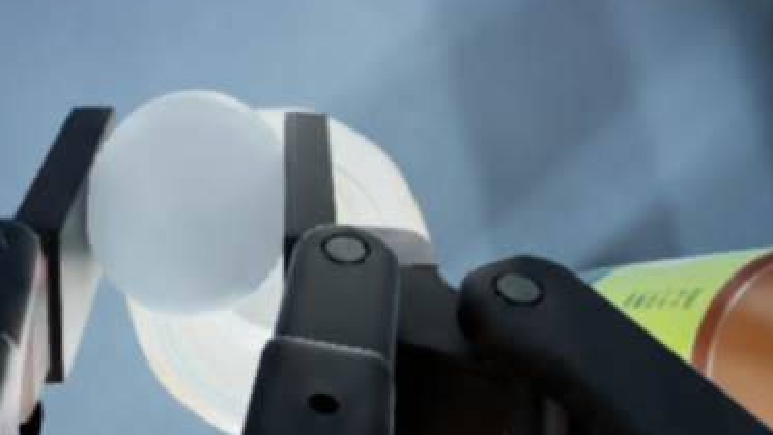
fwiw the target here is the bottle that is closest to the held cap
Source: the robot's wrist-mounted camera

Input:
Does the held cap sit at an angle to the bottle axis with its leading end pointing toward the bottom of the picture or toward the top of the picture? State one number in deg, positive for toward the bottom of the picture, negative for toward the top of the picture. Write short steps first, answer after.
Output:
Leading end at (195, 191)
10 mm back along its center line: (190, 201)
If it were straight, that would be at (190, 185)
The difference has a component of 16.1 px toward the bottom of the picture
At about 7.37 px/mm, that's 16.1 / 7.37 = 2.2 mm
Its top leans asin(2.2 / 10) = 13° that way, so its leading end points toward the top of the picture
So: -13

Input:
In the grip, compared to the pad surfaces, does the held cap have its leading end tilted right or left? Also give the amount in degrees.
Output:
left, 1 degree

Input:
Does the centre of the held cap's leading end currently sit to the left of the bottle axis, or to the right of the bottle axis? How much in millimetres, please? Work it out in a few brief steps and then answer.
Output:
Leading end at (195, 191), bottle at (279, 247)
Gap along the axis ≈ 6.2 mm
Pushed straight on, it lands at (198, 194)
Its miss has a component of 80.8 px left
Scale that way ≈ 6.35 px/mm
Offset = 80.8 / 6.35 = 12.7 mm
So: left, 12.7 mm

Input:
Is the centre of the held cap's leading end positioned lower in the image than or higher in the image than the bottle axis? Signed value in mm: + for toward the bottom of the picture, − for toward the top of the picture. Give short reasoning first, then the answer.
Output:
Leading end at (195, 191), bottle at (279, 247)
Gap along the axis ≈ 6.2 mm
Pushed straight on, it lands at (198, 194)
Its miss has a component of 52.8 px toward the top of the picture
Scale that way ≈ 6.82 px/mm
Offset = 52.8 / 6.82 = 7.7 mm
So: -7.7

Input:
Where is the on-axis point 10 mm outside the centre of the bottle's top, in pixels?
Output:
(279, 244)
